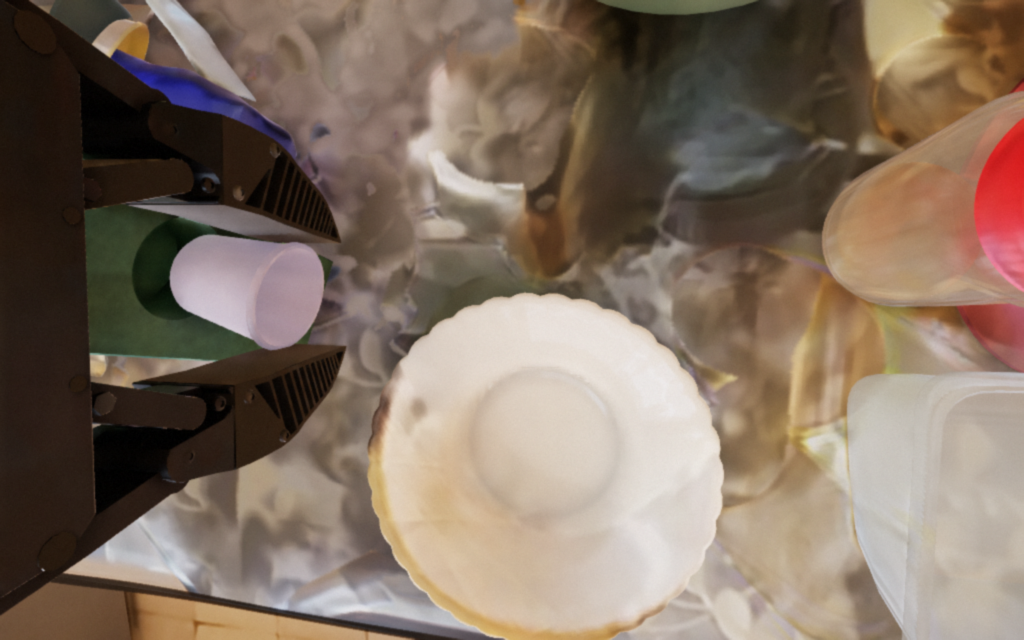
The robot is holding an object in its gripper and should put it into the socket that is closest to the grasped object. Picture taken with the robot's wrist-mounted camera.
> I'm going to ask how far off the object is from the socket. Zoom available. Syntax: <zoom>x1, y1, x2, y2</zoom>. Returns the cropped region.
<zoom>90, 160, 320, 390</zoom>
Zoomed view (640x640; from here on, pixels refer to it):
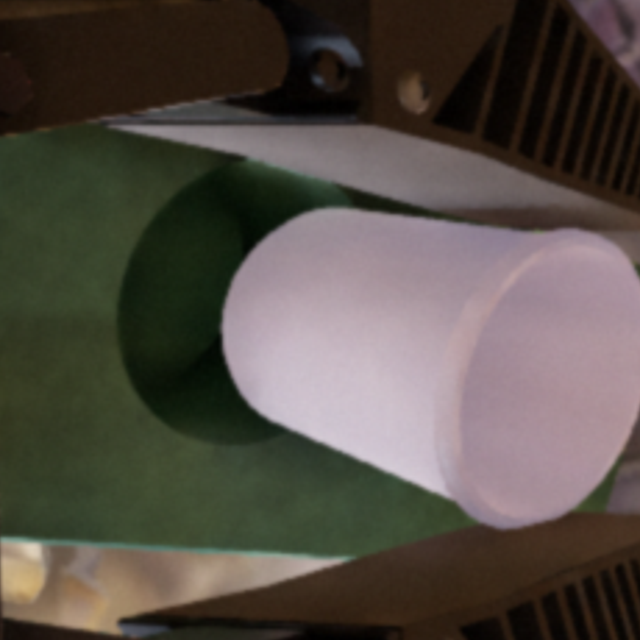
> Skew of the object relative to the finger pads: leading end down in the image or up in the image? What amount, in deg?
14.4° up
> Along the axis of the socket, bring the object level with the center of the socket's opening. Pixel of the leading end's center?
(312, 314)
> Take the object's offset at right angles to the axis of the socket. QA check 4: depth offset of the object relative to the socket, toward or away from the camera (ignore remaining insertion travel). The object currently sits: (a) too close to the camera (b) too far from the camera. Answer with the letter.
b
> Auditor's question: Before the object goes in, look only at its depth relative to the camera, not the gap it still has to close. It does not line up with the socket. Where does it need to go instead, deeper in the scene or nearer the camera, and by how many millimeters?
Nearer the camera, 8.0 mm
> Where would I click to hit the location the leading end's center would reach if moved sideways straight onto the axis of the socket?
(264, 305)
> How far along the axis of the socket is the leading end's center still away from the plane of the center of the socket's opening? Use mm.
0.3 mm
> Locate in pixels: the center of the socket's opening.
(261, 304)
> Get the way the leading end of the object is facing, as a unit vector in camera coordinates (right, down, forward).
[-0.96, -0.25, 0.14]
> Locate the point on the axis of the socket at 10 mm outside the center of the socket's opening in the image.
(328, 322)
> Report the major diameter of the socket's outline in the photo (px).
295
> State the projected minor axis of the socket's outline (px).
250
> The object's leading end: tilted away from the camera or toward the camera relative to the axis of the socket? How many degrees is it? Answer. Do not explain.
0.4° toward
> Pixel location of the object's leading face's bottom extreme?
(279, 420)
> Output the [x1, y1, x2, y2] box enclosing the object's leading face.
[214, 207, 399, 420]
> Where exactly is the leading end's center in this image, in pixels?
(314, 315)
